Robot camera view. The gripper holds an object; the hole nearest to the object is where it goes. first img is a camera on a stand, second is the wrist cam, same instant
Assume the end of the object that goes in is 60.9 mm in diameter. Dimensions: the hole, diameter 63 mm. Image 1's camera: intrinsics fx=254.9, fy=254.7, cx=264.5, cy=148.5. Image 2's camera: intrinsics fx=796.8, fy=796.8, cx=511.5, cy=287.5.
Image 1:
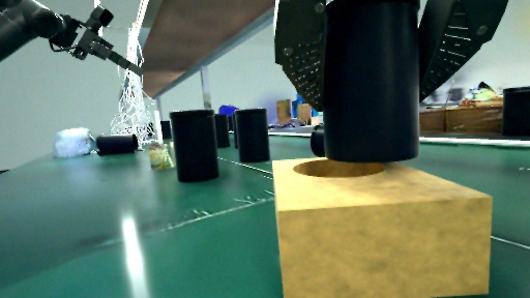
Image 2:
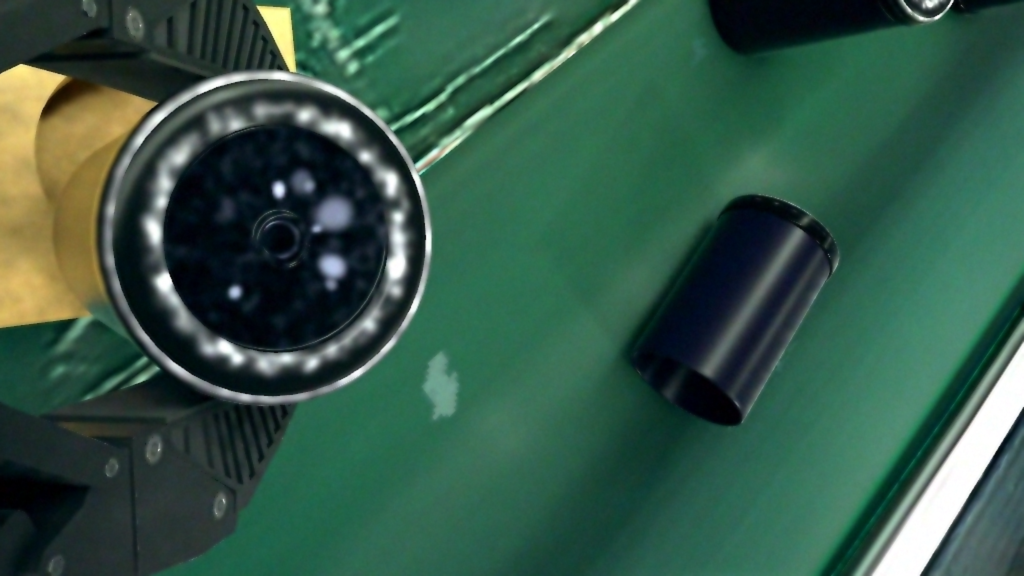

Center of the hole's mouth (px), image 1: (337, 166)
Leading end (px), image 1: (369, 155)
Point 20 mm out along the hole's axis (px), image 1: (336, 138)
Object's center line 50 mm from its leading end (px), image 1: (366, 83)
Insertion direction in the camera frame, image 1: [0.07, 0.99, 0.13]
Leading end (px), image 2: (173, 236)
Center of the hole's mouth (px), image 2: (159, 159)
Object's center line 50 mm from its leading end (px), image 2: (218, 238)
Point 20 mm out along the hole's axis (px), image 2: (173, 154)
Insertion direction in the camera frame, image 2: [-0.56, -0.07, 0.83]
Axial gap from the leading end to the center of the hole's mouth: 6.9 mm
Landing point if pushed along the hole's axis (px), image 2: (168, 236)
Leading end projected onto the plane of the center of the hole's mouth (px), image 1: (369, 164)

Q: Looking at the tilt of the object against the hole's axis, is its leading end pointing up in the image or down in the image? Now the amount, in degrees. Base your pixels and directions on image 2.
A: Down, 1°

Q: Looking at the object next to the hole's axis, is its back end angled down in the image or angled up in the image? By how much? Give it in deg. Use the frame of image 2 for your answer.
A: Up, 1°

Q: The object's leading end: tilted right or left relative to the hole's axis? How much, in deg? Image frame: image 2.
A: Left, 1°

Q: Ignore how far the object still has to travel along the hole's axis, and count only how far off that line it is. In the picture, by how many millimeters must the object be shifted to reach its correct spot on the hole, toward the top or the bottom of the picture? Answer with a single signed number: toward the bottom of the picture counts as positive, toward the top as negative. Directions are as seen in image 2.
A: -22.7 mm

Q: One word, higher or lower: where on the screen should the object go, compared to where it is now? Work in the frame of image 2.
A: higher

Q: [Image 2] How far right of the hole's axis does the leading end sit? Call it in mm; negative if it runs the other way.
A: +1.6

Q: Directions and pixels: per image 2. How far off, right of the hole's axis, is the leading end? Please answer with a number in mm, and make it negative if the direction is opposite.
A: +1.6
